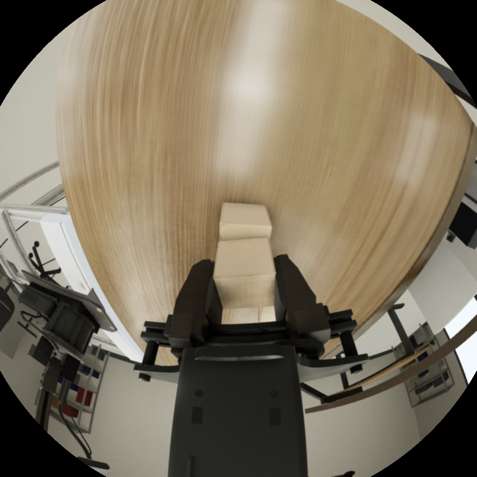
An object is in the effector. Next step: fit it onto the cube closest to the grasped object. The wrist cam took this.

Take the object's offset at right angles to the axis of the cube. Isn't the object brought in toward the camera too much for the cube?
No
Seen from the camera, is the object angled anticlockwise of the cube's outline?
Yes
